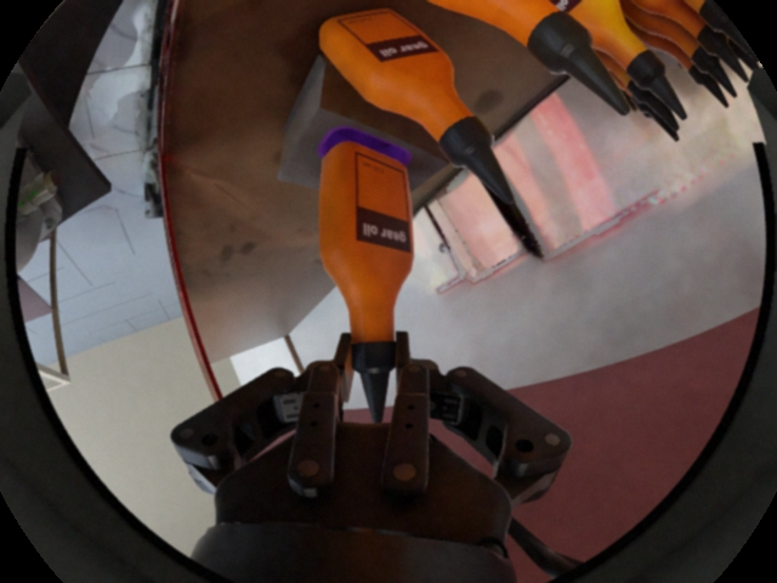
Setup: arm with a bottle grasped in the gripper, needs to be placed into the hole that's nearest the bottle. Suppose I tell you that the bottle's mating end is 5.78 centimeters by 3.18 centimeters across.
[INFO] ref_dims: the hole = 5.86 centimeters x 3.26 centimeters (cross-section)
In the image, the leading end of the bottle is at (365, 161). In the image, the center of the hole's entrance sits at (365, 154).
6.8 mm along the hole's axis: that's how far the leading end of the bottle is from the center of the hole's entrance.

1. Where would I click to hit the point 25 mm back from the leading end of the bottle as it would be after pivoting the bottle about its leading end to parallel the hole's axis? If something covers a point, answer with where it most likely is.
(366, 192)
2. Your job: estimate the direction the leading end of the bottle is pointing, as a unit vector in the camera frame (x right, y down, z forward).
[-0.06, -0.98, 0.21]
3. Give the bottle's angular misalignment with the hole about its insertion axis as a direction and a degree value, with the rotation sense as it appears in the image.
clockwise 4 deg
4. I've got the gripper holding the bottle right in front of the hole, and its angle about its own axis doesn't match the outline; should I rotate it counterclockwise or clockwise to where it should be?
Rotate it 4° counterclockwise.
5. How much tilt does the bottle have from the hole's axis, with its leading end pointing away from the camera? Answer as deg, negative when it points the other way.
-3
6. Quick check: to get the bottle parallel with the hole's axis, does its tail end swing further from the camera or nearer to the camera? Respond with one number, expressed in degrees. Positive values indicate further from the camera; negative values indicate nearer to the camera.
-3
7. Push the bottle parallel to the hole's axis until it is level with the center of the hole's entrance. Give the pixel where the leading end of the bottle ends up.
(365, 154)
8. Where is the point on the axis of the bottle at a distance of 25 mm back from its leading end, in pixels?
(366, 193)
